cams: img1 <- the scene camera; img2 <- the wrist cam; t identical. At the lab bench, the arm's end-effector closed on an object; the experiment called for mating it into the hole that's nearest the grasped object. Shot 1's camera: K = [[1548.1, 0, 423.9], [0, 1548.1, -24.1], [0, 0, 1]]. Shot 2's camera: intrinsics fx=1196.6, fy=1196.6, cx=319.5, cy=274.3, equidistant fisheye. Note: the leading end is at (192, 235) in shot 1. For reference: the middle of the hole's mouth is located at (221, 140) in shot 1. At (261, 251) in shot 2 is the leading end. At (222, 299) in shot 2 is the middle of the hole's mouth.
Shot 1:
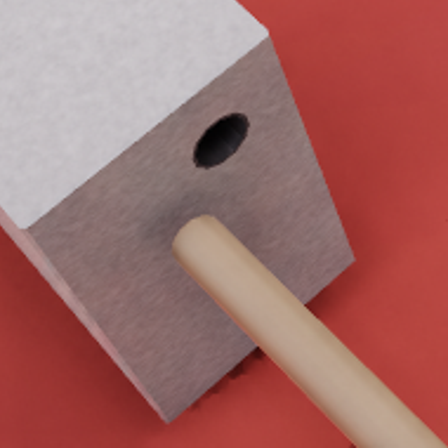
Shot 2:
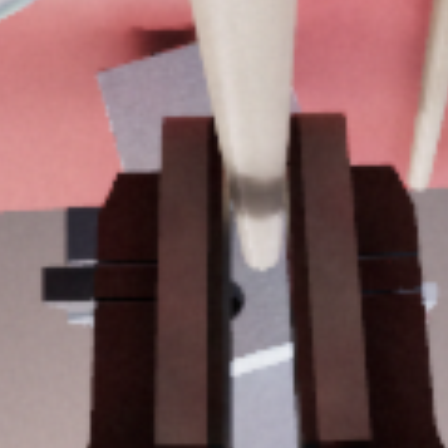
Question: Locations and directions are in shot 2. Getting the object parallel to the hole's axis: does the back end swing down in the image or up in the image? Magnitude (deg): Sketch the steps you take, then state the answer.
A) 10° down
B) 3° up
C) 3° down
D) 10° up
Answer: Leading end at (261, 251)
50 mm back along its center line: (258, 214)
If it were straight, that would be at (261, 196)
The difference has a component of 17.5 px down in the image
At about 7.05 px/mm, that's 17.5 / 7.05 = 2.5 mm
Its back end leans asin(2.5 / 50) = 3° that way, so its leading end points up in the image
Answer: B
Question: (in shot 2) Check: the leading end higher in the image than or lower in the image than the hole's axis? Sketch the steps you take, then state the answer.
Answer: Leading end at (261, 251), hole at (222, 299)
Gap along the axis ≈ 4.1 mm
Pushed straight in, it lands at (261, 254)
Its miss has a component of 45.3 px up in the image
Scale that way ≈ 5.4 px/mm
Offset = 45.3 / 5.4 = 8.4 mm
Answer: higher
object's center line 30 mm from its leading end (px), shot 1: (356, 401)
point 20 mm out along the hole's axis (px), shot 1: (327, 247)
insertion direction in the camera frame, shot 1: [-0.67, -0.55, 0.51]
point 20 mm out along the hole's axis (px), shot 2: (218, 286)
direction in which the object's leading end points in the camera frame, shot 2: [-0.04, 0.08, 1.00]
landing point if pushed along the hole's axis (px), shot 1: (172, 214)
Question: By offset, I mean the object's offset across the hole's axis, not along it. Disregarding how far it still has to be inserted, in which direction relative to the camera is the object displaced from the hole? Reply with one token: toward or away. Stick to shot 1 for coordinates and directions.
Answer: away
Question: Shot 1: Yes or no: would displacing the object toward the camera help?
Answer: Yes
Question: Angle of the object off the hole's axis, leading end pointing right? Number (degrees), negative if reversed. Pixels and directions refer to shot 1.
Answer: -2
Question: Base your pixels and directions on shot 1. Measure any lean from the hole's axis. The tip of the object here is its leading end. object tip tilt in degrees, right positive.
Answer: -2
